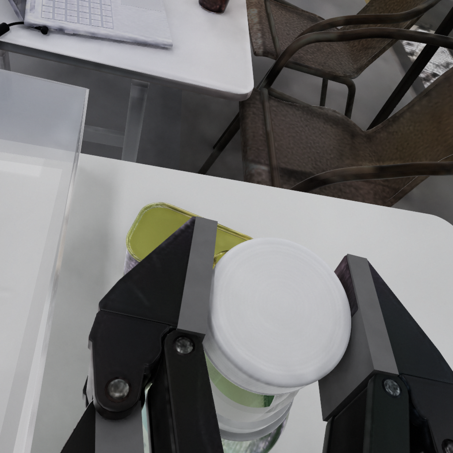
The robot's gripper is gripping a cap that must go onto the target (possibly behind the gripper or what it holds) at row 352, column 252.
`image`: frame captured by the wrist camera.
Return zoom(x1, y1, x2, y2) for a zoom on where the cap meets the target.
zoom(140, 210, 380, 450)
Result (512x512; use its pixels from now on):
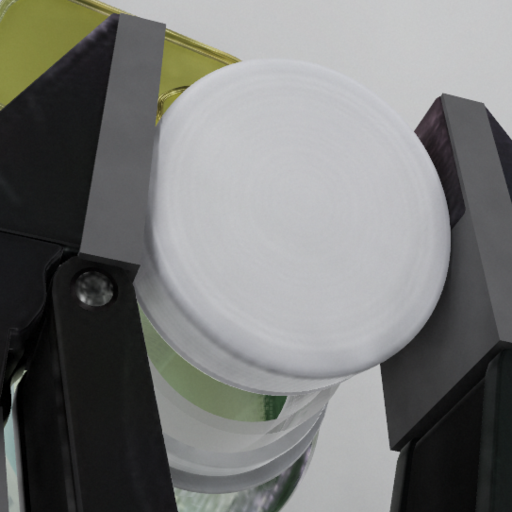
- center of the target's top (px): (240, 304)
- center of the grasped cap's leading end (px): (270, 231)
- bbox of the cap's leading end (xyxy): [118, 90, 412, 395]
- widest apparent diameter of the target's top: 253 px
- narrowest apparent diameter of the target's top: 217 px
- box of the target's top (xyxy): [120, 193, 353, 435]
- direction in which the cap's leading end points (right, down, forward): [-0.24, 0.47, 0.85]
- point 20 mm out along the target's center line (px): (292, 247)
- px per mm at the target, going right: 6.7
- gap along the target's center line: 18.9 mm
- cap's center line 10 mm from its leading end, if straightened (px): (300, 195)
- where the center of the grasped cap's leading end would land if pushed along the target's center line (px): (223, 286)
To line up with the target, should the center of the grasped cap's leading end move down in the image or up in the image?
down
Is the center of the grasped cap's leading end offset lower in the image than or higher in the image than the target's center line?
higher
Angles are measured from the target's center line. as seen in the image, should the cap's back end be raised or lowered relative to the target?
it should be raised.
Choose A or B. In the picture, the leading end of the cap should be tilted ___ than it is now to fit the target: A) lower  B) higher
A
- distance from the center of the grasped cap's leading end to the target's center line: 3.4 mm
